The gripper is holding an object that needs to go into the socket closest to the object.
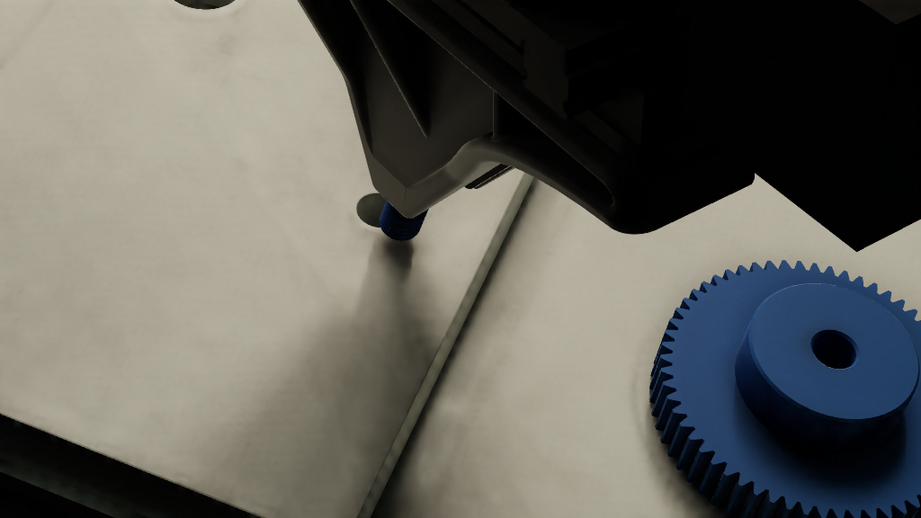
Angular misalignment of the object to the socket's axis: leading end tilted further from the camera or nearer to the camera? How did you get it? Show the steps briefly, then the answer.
If it were straight, the object would be seen about 42° from end-on
It's seen about 36° from end-on
Its rear end leans 42 - 36 = 6° nearer to the camera, so its leading end points further from the camera
=> Further

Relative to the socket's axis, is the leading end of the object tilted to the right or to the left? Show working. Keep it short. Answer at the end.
Leading end at x=399, y=224
10 mm back along its center line: x=411, y=195
If it were straight, that would be at x=405, y=189
The difference has a component of 6.2 px to the right
At about 5.27 px/mm, that's 6.2 / 5.27 = 1.2 mm
Its rear end leans asin(1.2 / 10) = 7° that way, so its leading end points to the left
=> Left

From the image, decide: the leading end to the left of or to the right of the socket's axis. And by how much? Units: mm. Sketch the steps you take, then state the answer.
Leading end at x=399, y=224, socket at x=379, y=210
Gap along the axis ≈ 3.2 mm
Pushed straight in, it lands at x=397, y=234
Its miss has a component of 22.2 px to the right
Scale that way ≈ 5.1 px/mm
Offset = 22.2 / 5.1 = 4.4 mm
=> 4.4 mm right

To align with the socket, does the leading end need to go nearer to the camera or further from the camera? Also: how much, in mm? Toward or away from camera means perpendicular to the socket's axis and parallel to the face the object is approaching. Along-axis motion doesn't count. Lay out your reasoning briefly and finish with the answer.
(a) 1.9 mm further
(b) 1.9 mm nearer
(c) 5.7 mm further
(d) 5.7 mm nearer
Leading end at x=399, y=224, socket at x=379, y=210
Gap along the axis ≈ 3.2 mm
Pushed straight in, it lands at x=397, y=234
Its miss has a component of 21.4 px nearer to the camera
Scale that way ≈ 3.78 px/mm
Offset = 21.4 / 3.78 = 5.7 mm
=> c
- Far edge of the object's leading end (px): x=402, y=207
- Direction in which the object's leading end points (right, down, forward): [-0.25, 0.53, 0.81]
